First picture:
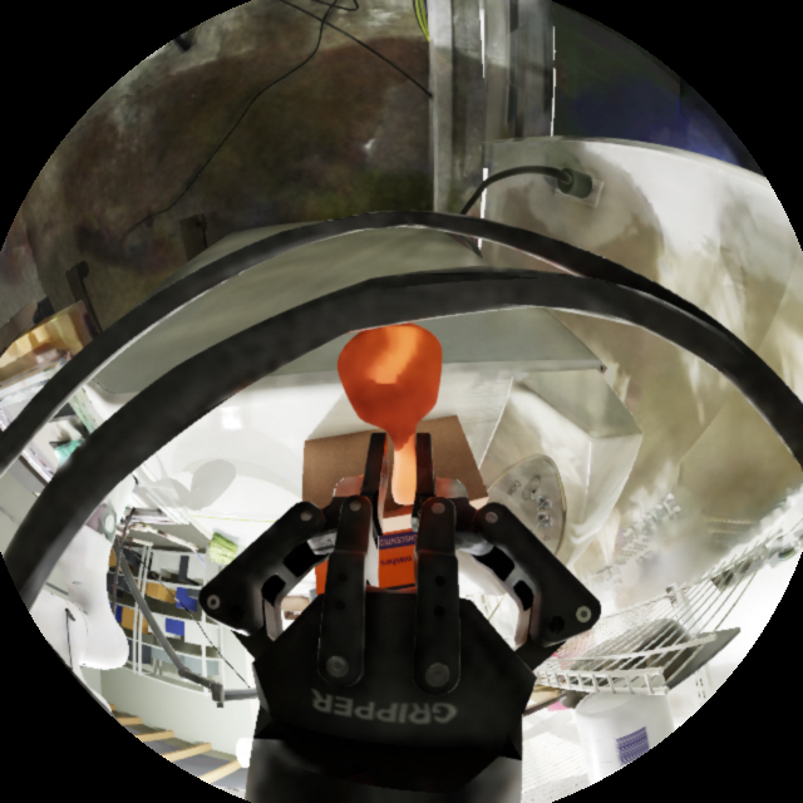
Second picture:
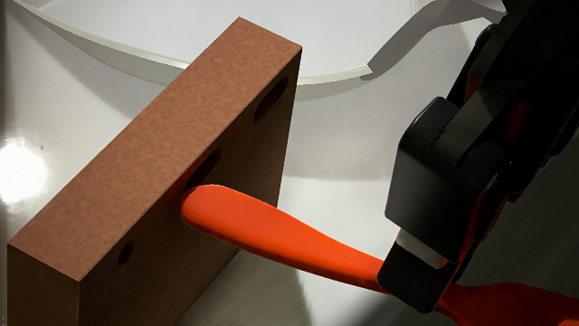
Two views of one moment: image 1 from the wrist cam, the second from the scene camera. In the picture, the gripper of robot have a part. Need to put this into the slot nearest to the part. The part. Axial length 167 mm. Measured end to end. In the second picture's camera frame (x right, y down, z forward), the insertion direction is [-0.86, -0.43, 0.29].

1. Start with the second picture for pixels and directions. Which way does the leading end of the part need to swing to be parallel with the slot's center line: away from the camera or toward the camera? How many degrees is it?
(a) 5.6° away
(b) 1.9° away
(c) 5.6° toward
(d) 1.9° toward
c
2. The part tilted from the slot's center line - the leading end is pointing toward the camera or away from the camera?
away
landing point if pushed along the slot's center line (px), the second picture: [178, 195]
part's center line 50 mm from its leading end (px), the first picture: [406, 476]
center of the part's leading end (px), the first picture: [409, 500]
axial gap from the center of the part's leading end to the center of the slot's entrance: 2.7 mm
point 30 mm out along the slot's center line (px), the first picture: [384, 486]
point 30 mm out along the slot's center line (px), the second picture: [272, 207]
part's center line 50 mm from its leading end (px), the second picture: [307, 242]
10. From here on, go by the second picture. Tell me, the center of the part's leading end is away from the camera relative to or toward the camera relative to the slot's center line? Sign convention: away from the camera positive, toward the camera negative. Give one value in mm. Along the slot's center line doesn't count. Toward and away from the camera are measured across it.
-11.3
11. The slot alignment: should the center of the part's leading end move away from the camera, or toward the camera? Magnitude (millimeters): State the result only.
away, 11.3 mm
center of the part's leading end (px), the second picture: [184, 199]
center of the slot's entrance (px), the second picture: [202, 171]
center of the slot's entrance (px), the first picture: [389, 504]
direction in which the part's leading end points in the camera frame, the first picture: [0.07, 0.59, 0.80]
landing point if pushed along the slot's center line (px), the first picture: [409, 502]
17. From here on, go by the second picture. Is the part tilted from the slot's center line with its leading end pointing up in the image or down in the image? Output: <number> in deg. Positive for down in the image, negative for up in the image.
+7.0
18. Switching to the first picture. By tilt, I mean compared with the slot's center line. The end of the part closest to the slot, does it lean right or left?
It leans right.
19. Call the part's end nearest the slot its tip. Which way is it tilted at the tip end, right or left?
right
